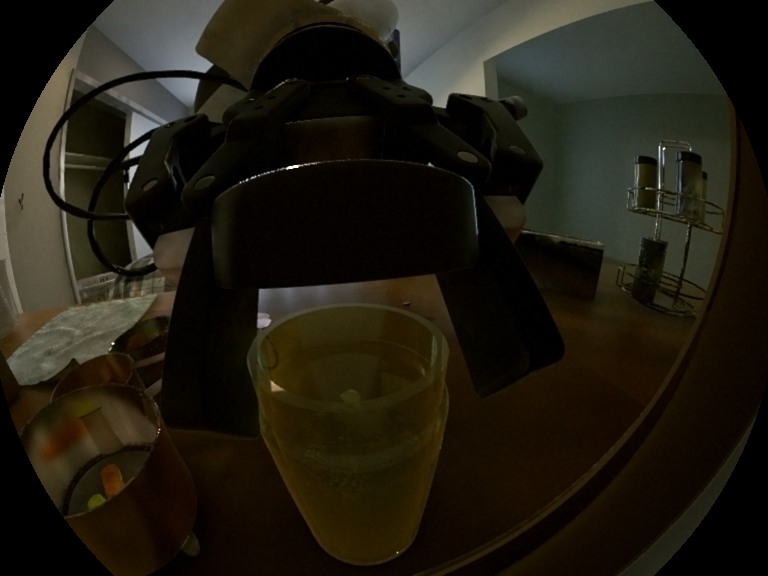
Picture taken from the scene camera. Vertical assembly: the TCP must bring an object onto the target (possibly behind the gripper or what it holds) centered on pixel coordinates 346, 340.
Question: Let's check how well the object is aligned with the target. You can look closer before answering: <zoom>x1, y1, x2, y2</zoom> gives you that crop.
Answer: <zoom>80, 90, 510, 520</zoom>
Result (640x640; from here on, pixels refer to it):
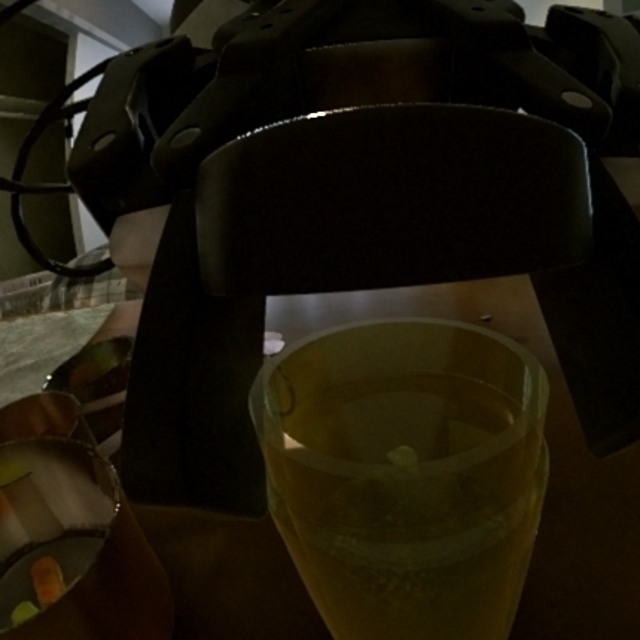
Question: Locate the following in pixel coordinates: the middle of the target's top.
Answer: (397, 373)
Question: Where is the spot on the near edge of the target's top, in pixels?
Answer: (404, 481)
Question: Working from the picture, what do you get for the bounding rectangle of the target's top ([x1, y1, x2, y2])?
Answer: [248, 317, 548, 477]
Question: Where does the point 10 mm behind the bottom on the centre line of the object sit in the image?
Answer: (391, 182)
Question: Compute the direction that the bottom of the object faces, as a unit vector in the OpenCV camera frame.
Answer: [0.07, 0.99, 0.14]
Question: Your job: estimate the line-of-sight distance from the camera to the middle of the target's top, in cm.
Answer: 5.2 cm
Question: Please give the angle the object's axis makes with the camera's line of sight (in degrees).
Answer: 87 degrees
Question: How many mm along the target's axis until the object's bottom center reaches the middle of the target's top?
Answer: 14.0 mm
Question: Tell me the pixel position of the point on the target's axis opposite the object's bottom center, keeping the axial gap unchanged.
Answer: (391, 268)
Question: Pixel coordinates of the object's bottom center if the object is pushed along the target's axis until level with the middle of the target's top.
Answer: (402, 372)
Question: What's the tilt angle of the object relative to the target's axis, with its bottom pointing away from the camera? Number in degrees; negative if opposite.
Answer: -12
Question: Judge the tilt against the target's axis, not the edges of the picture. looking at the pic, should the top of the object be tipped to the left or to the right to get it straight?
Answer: right
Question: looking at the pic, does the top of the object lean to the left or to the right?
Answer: left
